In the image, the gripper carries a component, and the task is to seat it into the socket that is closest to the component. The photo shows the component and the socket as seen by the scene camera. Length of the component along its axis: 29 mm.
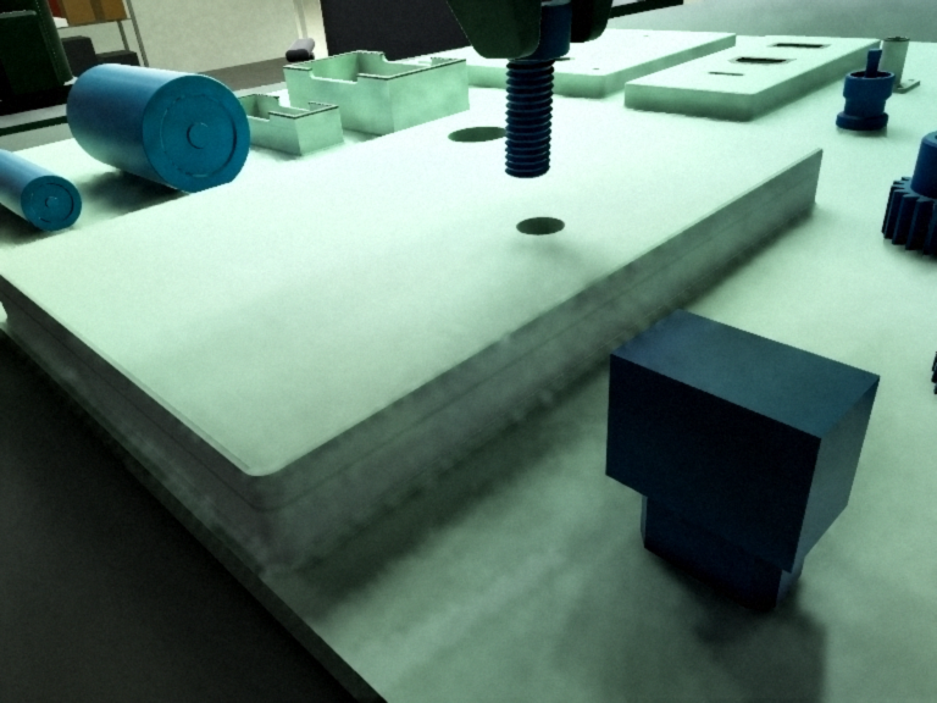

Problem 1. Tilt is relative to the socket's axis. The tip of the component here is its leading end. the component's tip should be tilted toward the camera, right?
yes
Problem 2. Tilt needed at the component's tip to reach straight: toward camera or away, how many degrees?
Toward, 3°
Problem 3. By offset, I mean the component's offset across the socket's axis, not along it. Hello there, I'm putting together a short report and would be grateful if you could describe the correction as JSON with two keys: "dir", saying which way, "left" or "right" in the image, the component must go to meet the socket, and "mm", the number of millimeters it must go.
{"dir": "right", "mm": 2.1}
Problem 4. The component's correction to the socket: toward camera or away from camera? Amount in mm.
Toward camera, 1.2 mm.
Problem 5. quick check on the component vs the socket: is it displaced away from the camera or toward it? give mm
away from the camera, 1.2 mm
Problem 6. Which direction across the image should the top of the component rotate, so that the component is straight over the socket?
Left
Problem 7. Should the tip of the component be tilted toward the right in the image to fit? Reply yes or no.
yes
